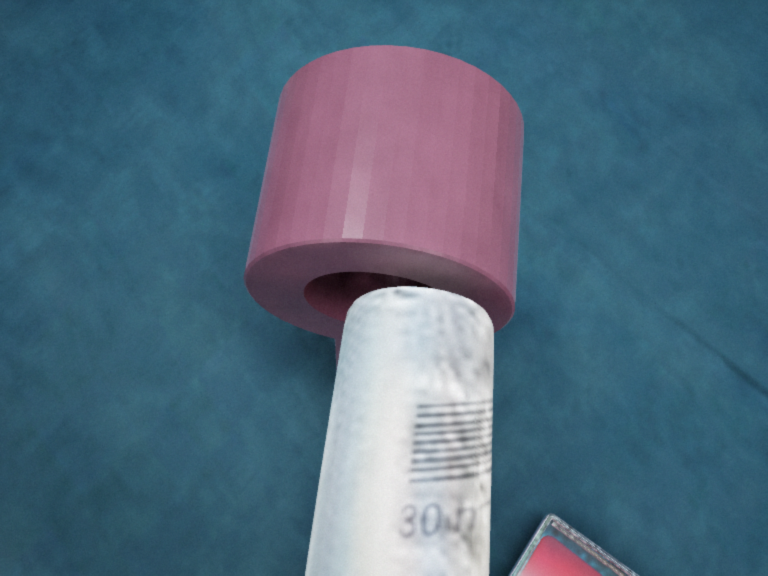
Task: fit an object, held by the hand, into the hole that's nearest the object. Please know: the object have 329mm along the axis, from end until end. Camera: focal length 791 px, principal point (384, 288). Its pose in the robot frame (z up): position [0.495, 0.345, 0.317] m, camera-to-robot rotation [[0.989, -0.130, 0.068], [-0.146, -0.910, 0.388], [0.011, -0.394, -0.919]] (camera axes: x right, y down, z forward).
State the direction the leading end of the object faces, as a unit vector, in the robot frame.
[0.25, 0.96, -0.09]
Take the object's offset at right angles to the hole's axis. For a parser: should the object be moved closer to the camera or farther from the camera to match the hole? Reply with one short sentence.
It should be moved farther from the camera.
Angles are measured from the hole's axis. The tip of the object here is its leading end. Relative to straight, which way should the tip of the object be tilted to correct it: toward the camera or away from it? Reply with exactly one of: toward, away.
toward
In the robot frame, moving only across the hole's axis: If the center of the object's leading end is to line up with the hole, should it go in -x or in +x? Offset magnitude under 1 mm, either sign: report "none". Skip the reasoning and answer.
-x
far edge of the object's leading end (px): (414, 347)
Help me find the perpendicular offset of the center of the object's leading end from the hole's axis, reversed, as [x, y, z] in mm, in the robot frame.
[-10.4, 2.8, -10.0]
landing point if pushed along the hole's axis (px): (422, 292)
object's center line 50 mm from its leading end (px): (400, 531)
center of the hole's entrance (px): (378, 302)
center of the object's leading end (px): (419, 318)
